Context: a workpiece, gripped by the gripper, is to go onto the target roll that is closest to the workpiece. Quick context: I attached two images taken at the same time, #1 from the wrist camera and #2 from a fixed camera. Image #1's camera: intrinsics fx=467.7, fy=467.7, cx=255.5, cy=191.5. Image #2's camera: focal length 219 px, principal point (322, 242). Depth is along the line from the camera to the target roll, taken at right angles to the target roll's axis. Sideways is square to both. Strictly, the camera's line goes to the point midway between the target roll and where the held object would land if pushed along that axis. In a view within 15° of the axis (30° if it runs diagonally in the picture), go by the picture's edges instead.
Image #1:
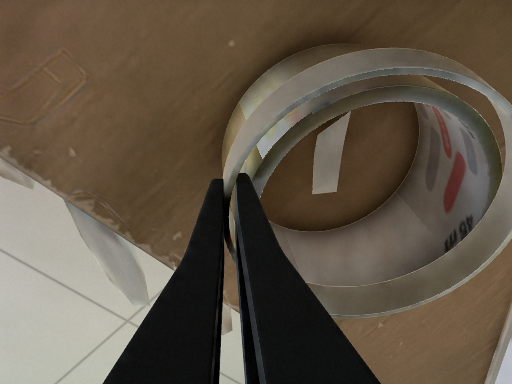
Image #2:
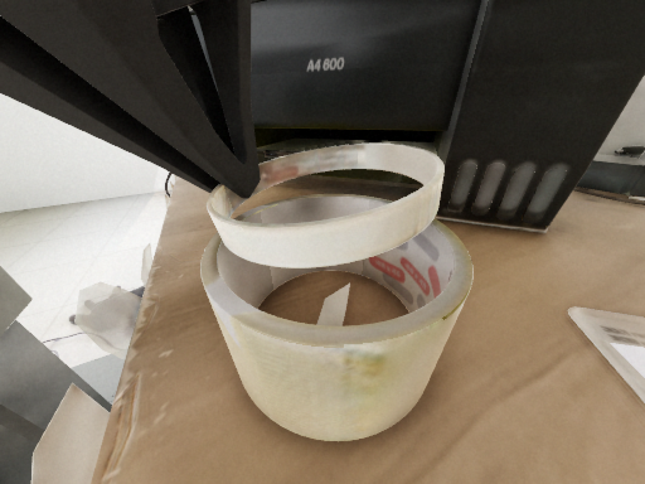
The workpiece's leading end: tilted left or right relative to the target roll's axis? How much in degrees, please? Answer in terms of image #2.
8° right

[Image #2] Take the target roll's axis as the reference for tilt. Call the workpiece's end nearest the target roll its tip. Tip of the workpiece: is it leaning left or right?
Right.

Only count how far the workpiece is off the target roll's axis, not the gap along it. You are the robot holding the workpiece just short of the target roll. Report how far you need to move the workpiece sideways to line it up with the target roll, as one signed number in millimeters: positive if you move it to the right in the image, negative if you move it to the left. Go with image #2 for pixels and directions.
+3.3 mm

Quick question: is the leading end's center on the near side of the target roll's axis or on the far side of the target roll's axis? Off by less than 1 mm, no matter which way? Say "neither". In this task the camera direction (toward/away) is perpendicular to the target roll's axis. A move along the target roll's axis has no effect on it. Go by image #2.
Far side

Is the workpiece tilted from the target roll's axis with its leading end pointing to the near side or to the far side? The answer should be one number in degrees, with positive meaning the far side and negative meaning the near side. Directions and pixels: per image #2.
+3

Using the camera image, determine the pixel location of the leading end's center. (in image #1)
(365, 190)

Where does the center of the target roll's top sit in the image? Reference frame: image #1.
(374, 218)

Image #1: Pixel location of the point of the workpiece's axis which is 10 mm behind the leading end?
(374, 211)

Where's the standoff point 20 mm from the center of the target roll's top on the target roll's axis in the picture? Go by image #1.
(400, 256)

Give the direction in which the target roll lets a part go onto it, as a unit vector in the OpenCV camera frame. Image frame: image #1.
[-0.17, -0.50, 0.85]

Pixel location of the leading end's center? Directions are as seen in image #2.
(324, 200)

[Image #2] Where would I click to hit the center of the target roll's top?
(333, 234)

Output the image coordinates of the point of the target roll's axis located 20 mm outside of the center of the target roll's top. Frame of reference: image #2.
(334, 179)

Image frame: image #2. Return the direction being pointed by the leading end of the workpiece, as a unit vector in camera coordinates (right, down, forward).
[0.15, 0.82, 0.55]

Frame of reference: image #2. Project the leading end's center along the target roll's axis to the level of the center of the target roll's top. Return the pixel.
(324, 215)

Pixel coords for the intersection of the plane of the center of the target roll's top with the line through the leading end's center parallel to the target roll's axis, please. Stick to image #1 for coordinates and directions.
(357, 179)
